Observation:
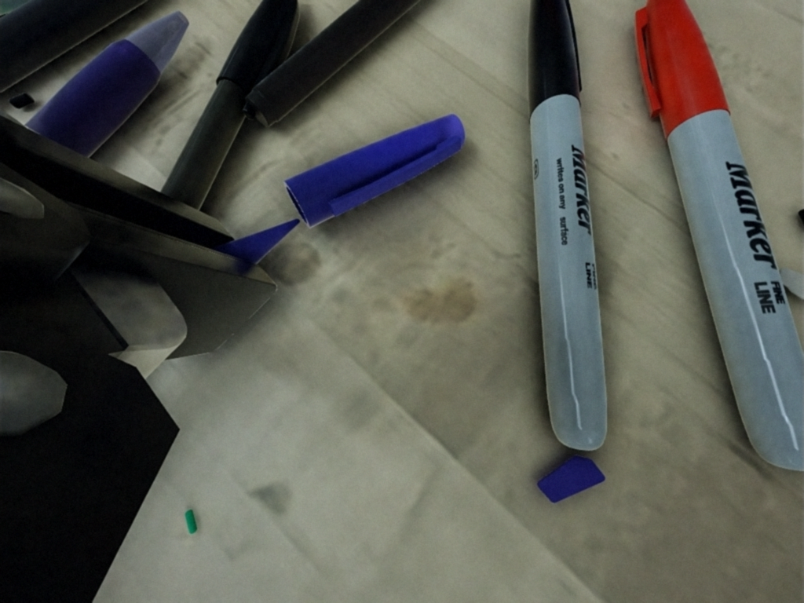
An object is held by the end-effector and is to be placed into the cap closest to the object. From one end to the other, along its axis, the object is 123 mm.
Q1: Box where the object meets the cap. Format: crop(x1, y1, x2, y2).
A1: crop(210, 150, 350, 290)
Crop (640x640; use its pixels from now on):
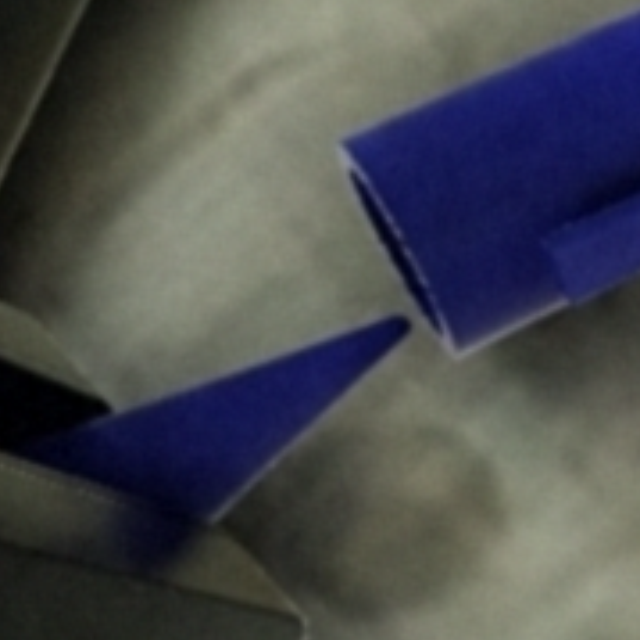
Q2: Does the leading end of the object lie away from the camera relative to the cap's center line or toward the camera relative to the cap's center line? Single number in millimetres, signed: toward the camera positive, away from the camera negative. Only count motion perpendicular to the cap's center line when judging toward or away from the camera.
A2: -2
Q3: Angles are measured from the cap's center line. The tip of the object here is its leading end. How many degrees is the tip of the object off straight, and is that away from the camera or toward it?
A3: 12°, away from the camera
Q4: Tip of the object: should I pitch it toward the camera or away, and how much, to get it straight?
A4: Toward, 12°
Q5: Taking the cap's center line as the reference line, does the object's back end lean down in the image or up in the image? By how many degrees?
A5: Down, 5°
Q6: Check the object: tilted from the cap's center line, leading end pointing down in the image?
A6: No
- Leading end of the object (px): (407, 321)
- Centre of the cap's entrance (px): (397, 254)
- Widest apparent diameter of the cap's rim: 195 px
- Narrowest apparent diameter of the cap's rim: 17 px
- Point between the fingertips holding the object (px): (33, 622)
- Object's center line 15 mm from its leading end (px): (160, 472)
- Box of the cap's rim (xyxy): [348, 166, 444, 337]
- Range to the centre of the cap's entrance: 7.8 cm
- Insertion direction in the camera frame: [0.83, -0.51, 0.24]
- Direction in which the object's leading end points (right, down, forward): [0.69, -0.61, 0.38]
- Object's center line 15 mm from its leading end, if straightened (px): (143, 449)
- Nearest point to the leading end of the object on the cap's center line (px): (377, 263)
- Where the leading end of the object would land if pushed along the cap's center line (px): (425, 312)
